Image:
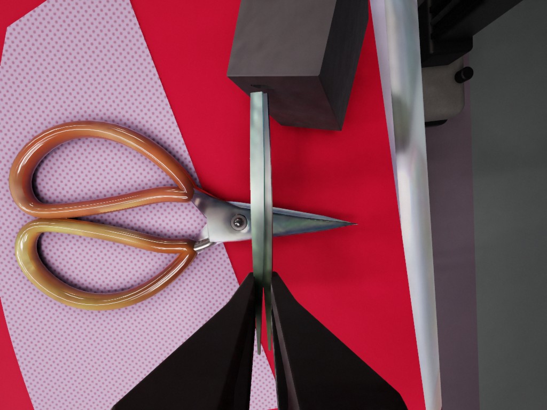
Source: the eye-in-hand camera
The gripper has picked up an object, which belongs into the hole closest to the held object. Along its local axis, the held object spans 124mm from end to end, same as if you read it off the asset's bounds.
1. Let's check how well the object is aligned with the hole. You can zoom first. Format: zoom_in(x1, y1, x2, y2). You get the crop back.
zoom_in(180, 20, 320, 160)
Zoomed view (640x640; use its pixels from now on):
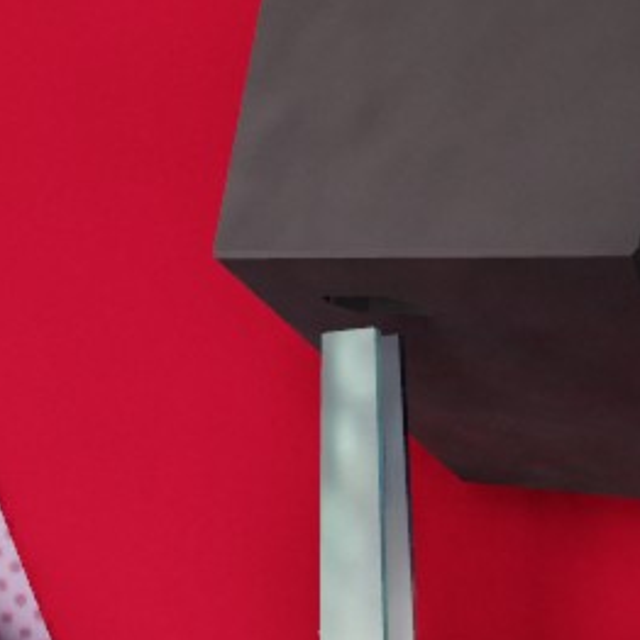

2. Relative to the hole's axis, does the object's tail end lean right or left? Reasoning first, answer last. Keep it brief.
Leading end at (362, 331)
20 mm back along its center line: (367, 579)
If it were straight, that would be at (312, 569)
The difference has a component of 56.0 px right
At about 11.69 px/mm, that's 56.0 / 11.69 = 4.8 mm
Its tail end leans asin(4.8 / 20) = 14° that way, so its leading end points left
=> Right

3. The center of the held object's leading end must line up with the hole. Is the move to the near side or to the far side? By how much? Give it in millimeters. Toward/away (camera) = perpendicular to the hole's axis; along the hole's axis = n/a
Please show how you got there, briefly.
Leading end at (362, 331), hole at (376, 305)
Gap along the axis ≈ 6.0 mm
Pushed straight in, it lands at (377, 257)
Its miss has a component of 46.0 px to the near side
Scale that way ≈ 5.11 px/mm
Offset = 46.0 / 5.11 = 9.0 mm
=> Far side, 9.0 mm

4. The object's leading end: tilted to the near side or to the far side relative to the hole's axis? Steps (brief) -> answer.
If it were straight, the object would be seen about 69° from end-on
It's seen about 77° from end-on
Its tail end leans 77 - 69 = 8° to the far side, so its leading end points to the near side
=> Near side

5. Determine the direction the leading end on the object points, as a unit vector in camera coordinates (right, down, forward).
[-0.01, -0.97, -0.24]

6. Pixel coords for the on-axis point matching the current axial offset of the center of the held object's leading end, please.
(362, 371)

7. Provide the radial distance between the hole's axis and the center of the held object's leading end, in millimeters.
9.0 mm
